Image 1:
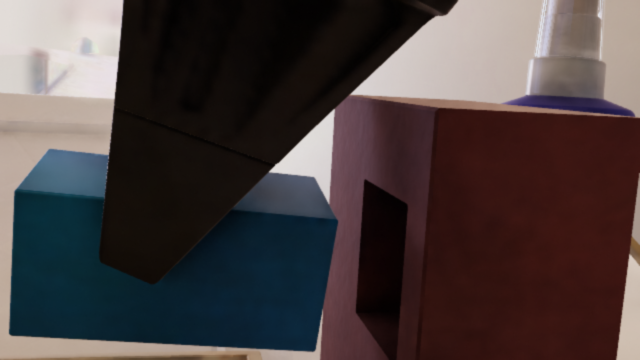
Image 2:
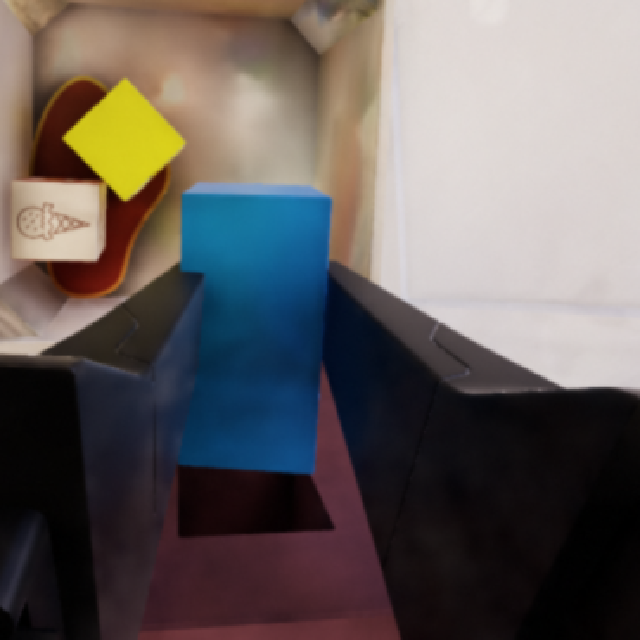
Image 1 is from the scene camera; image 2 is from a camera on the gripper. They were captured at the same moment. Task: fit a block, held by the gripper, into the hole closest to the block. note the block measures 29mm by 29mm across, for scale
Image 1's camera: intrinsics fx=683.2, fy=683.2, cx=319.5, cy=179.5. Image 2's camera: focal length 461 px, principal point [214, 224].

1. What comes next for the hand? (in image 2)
Swing the block's tail end 4° farther from the camera, pivoting on its leading end. Turn it 9° counterclockwise, as seen from its tail end. Then slide it straight in.
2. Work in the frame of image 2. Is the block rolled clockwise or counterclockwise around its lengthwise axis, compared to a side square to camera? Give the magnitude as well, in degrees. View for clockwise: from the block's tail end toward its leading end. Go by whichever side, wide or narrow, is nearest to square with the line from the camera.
Counterclockwise, 1°
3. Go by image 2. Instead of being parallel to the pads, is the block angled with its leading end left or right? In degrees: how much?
Right, 1°
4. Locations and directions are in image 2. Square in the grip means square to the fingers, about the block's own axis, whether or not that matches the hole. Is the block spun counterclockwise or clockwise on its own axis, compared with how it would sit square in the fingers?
Clockwise
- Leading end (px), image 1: [315, 259]
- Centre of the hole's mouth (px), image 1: [378, 265]
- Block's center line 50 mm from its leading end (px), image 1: [75, 239]
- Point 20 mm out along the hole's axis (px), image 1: [290, 264]
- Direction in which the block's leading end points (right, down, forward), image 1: [0.97, 0.10, 0.20]
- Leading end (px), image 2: [245, 430]
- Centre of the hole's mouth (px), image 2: [246, 482]
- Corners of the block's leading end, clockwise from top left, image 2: [193, 395], [299, 401], [314, 475], [177, 466]
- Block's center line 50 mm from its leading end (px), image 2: [253, 227]
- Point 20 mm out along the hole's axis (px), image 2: [247, 405]
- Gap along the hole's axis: 14.5 mm
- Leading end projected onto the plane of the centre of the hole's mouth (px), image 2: [244, 486]
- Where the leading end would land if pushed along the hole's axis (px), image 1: [379, 259]
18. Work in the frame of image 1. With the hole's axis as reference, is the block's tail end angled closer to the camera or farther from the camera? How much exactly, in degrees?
Closer, 1°
